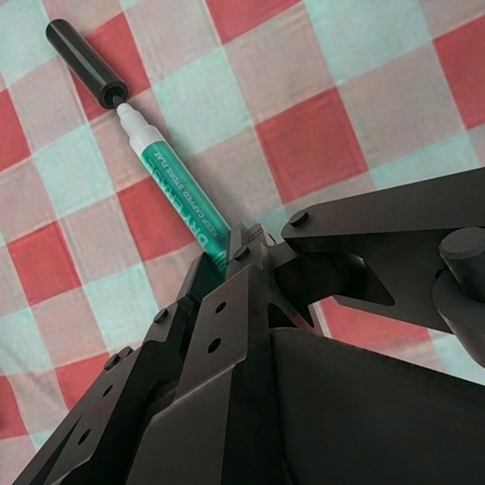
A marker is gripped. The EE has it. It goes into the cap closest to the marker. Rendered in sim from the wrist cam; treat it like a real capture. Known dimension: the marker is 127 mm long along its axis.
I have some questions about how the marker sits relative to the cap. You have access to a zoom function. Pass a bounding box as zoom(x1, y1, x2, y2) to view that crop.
zoom(70, 60, 170, 160)
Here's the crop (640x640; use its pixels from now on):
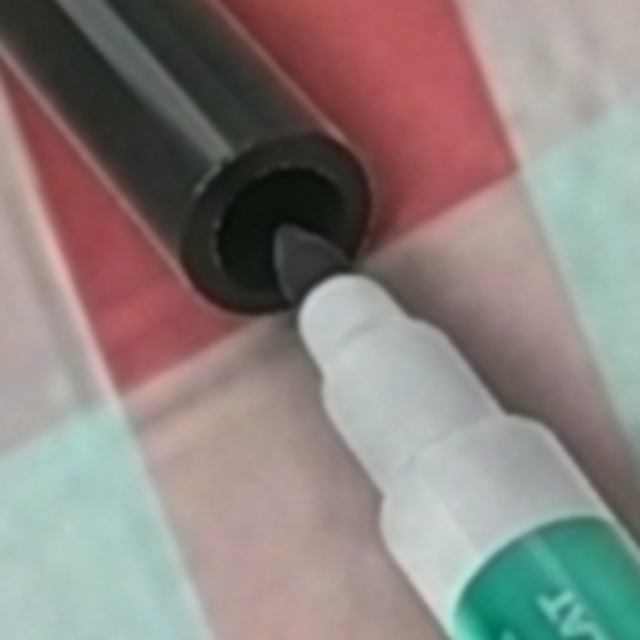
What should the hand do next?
Swing the marker's back end 4° right and 4° away from the camera, pivoting on its leading end. Then push it straight in.
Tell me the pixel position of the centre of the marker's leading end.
[284, 232]
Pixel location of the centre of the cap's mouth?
[282, 230]
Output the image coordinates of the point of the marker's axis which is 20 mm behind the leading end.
[425, 428]
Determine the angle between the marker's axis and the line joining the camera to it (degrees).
47
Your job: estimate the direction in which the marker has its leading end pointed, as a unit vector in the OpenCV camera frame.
[-0.59, -0.80, 0.14]
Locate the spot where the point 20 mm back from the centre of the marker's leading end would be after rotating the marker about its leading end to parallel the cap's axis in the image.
[449, 425]
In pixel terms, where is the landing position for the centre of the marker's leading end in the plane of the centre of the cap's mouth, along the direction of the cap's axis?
[270, 217]
